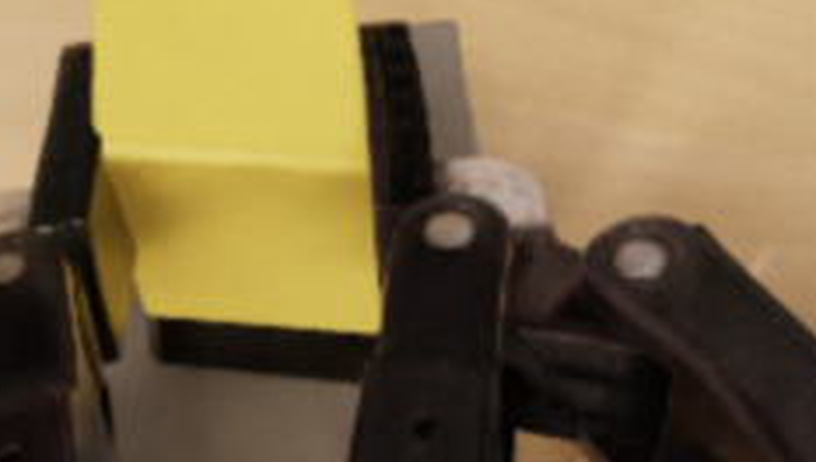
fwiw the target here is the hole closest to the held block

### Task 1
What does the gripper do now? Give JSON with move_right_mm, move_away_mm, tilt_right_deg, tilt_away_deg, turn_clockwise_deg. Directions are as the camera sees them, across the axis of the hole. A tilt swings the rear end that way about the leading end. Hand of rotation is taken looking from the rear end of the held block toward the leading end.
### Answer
{"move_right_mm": 0.5, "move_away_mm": -3.4, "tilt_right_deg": 1, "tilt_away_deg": -11, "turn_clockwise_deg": 0}
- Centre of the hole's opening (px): (265, 257)
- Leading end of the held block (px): (256, 224)
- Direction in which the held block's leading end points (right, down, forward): [0.05, 0.57, 0.82]
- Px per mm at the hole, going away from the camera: 6.6
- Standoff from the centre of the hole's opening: 0.0042 m
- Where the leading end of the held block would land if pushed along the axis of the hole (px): (258, 235)
